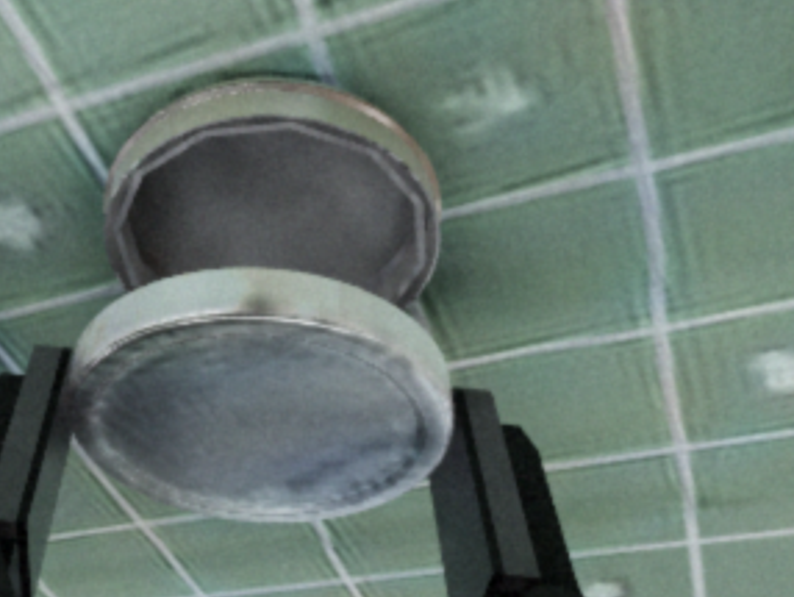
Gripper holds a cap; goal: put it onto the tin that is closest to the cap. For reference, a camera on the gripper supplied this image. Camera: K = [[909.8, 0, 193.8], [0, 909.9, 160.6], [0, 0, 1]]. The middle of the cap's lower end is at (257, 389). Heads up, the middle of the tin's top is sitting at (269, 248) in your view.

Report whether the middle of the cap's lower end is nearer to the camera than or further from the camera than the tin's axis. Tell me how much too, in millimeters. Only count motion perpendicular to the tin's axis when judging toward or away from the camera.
11.4 mm further

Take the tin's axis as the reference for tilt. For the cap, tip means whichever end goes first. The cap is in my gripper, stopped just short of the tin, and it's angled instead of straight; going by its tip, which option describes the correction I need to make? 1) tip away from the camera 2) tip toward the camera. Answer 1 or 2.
1

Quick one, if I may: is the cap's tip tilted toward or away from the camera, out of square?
Toward

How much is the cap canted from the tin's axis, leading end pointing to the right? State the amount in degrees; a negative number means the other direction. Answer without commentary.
0

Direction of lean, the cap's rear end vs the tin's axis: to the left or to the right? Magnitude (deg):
0°

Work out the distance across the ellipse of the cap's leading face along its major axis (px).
377

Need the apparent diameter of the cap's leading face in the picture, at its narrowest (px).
214

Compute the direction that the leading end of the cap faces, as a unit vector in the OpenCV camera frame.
[0.08, -0.68, 0.73]

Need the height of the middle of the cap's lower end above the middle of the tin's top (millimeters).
24.2

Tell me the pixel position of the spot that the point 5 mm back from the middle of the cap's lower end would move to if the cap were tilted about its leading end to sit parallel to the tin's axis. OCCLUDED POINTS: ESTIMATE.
(256, 412)

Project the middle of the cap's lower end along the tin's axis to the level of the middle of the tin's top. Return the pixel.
(260, 288)

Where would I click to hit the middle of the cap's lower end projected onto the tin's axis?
(266, 348)
